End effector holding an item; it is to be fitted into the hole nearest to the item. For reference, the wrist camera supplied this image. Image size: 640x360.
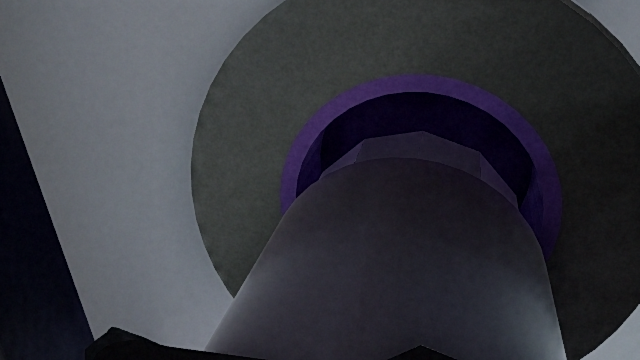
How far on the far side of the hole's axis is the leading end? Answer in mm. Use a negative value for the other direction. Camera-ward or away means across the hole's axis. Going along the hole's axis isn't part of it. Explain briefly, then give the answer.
Leading end at (411, 232), hole at (414, 209)
Gap along the axis ≈ 3.0 mm
Pushed straight in, it lands at (412, 228)
Its miss has a component of 18.2 px further from the camera
Scale that way ≈ 2.99 px/mm
Offset = 18.2 / 2.99 = 6.1 mm
=> 6.1
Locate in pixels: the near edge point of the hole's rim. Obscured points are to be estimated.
(435, 91)
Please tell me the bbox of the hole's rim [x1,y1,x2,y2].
[295, 92, 542, 312]
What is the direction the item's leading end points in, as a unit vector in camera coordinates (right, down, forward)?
[0.21, -0.38, 0.90]
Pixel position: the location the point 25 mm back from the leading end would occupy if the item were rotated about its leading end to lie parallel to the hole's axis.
(403, 275)
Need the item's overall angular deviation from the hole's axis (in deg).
0
